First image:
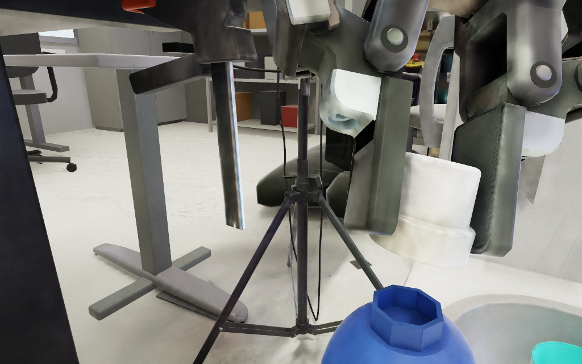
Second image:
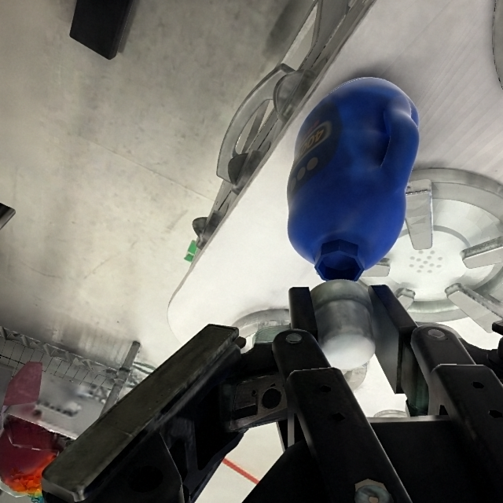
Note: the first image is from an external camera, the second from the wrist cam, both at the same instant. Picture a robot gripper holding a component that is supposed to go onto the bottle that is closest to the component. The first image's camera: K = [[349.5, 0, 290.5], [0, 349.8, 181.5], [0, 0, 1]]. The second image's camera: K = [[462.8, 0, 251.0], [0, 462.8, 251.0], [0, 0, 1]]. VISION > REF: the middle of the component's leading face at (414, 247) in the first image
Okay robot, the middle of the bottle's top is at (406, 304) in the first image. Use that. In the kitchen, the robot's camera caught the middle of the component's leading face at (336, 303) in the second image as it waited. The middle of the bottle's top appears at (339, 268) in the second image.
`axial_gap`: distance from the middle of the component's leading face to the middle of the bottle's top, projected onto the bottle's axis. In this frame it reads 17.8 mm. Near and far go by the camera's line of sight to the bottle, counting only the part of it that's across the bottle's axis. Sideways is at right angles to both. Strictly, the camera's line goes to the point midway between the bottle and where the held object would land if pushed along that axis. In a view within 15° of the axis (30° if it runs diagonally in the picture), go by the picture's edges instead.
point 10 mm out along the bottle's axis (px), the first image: (410, 273)
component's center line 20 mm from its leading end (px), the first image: (436, 173)
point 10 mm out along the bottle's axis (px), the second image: (337, 287)
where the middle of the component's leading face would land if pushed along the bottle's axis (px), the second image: (339, 269)
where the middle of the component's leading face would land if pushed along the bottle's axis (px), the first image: (407, 305)
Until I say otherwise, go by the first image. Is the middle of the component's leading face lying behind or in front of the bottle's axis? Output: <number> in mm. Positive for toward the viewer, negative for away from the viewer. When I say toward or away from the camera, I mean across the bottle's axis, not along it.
0
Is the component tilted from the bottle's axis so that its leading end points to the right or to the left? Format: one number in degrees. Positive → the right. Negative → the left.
-8
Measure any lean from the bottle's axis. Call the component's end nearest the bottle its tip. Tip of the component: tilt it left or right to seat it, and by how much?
Right by 8°
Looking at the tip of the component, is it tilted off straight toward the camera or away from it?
Toward
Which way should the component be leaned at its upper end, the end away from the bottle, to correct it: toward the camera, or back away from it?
Toward the camera
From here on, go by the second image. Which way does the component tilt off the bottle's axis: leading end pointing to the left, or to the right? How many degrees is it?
left, 12°
